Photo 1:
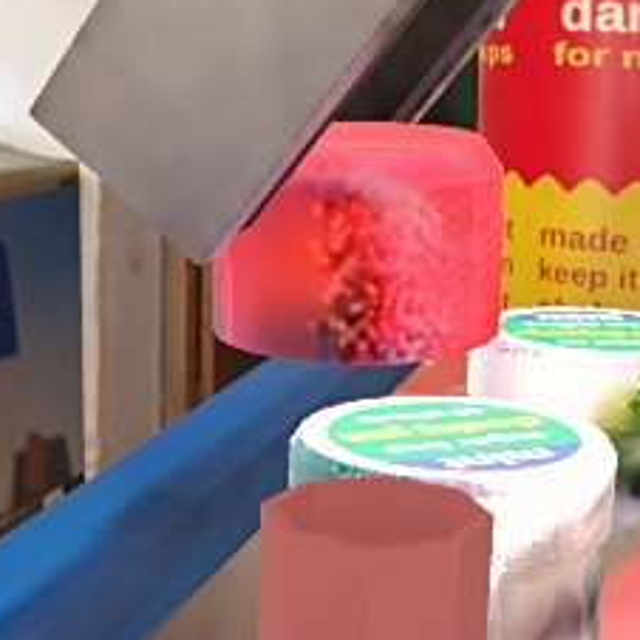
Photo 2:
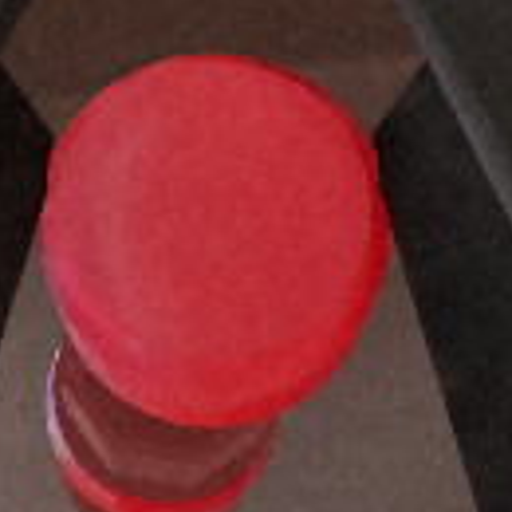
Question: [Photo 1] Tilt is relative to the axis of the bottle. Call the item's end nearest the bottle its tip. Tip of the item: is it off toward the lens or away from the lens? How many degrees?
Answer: Away from the lens, 3.6°
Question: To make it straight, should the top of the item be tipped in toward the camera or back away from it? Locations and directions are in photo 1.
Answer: It should be tipped 3.6 degrees back away from the camera.
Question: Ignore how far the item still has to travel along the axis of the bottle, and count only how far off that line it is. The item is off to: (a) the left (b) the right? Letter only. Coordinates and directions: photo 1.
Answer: a
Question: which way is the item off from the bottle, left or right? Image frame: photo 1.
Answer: left
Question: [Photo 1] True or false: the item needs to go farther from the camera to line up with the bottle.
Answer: False
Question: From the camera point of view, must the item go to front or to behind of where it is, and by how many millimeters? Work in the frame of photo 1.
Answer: To front, 4.0 mm
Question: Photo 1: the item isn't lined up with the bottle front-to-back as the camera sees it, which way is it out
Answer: back, away from the camera
